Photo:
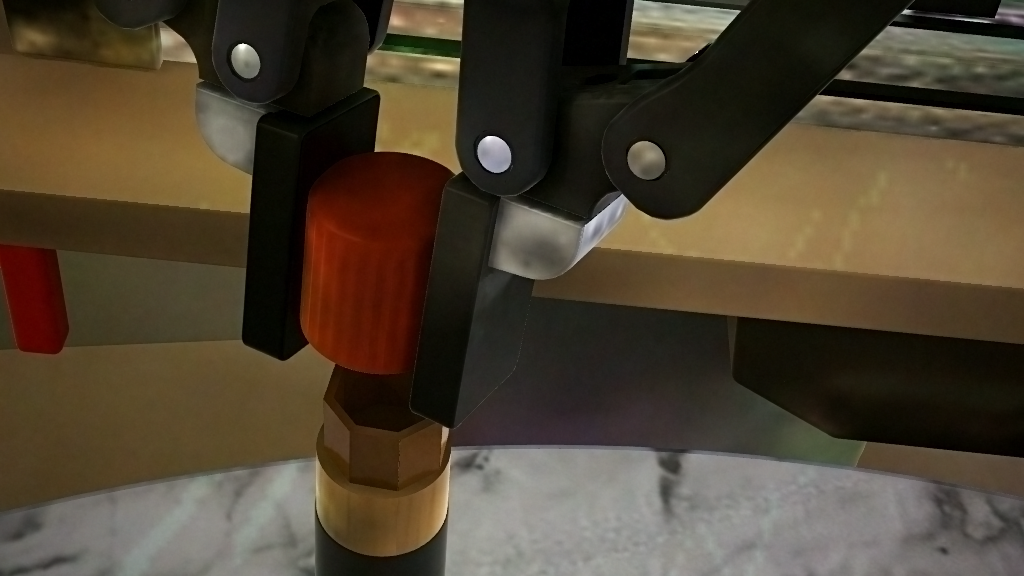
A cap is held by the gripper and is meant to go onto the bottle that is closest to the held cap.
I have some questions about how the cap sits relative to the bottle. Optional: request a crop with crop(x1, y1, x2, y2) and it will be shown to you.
crop(150, 100, 570, 520)
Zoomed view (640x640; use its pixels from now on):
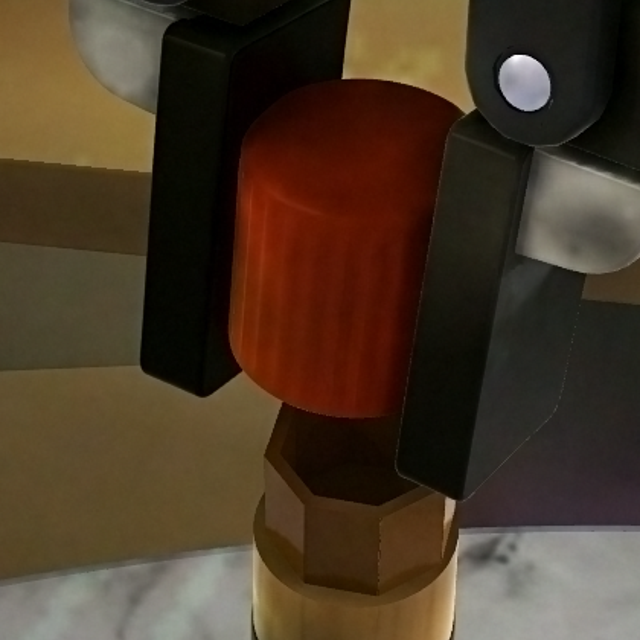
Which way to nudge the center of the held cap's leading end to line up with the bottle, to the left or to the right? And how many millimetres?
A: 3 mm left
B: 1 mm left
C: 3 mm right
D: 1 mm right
D
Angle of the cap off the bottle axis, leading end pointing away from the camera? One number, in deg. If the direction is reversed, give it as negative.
-4
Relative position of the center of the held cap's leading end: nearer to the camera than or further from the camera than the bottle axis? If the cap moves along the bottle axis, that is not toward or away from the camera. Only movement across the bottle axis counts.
Further
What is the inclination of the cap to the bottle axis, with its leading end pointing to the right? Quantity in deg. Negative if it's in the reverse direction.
-2
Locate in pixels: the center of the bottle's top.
(362, 442)
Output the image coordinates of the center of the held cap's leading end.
(349, 335)
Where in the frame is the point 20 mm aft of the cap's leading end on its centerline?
(359, 163)
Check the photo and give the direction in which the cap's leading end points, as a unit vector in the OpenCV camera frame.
[-0.10, 0.77, 0.62]
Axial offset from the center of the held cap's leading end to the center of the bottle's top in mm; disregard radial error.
9 mm
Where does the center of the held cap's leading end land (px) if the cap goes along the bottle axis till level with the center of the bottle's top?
(348, 404)
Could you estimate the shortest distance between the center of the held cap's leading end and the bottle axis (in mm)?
5 mm
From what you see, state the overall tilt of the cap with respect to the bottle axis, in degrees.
5°
